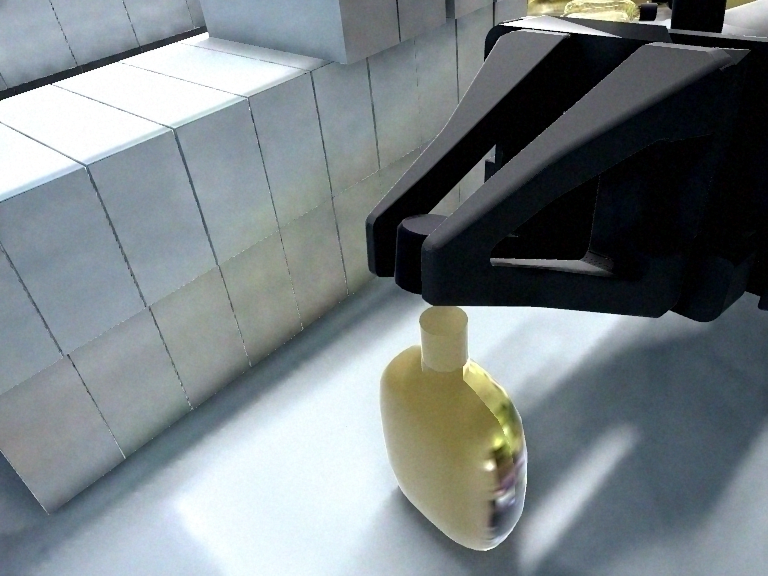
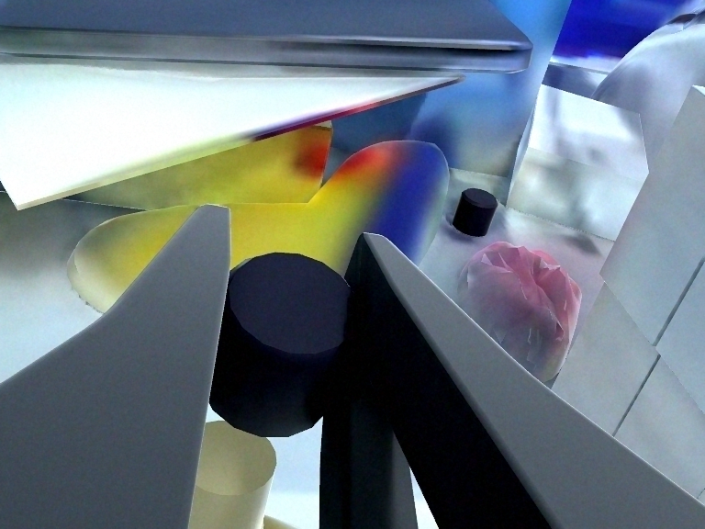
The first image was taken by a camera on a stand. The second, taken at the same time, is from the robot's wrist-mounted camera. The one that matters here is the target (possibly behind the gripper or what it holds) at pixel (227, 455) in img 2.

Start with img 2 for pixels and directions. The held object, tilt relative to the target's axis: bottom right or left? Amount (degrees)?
Left, 4°

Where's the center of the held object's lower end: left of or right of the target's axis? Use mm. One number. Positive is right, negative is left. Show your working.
Bottom at (266, 380), target at (227, 455)
Gap along the axis ≈ 10.7 mm
Pushed straight on, it lands at (252, 447)
Its miss has a component of 22.3 px right
Scale that way ≈ 8.57 px/mm
Offset = 22.3 / 8.57 = 2.6 mm
Answer: 2.6

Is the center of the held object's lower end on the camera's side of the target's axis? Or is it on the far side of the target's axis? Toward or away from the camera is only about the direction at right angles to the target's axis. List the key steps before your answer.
Img 2: bottom at (266, 380), target at (227, 455)
Img 1: bottom at (427, 282), target at (443, 319)
Let g be the gap along the axis, d the offset away from img 2's camera, and s the offset to the right in img 2
s ≈ 2.6 mm
In img 2 it looks 8.7 mm out along the axis: 0.69 g + 0.73 d - 0.01 s = 8.7
In img 1 it looks 8.7 mm out along the axis: 0.76 g - 0.4 d + 0.52 s = 8.7
Solving: g = 10.7 mm, d = 1.9 mm
Answer: Far side

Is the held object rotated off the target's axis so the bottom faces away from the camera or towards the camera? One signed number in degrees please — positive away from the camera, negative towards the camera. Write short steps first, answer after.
If it were straight, the held object would be seen about 49° from end-on
It's seen about 36° from end-on
Its back end leans 49 - 36 = 13° towards the camera, so its bottom points away from the camera
Answer: 13
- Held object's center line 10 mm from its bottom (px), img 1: (430, 241)
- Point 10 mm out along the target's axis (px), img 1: (441, 286)
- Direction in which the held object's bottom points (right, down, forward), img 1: [-0.04, 0.89, 0.45]
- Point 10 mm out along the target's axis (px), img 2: (240, 392)
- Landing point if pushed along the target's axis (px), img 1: (429, 318)

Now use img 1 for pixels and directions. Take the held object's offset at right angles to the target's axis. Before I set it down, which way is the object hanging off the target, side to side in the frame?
Left

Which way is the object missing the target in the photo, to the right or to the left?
It's missing it to the left.

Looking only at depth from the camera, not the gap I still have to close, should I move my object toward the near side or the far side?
Toward the near side.

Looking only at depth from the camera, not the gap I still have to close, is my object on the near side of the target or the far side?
It's on the far side.
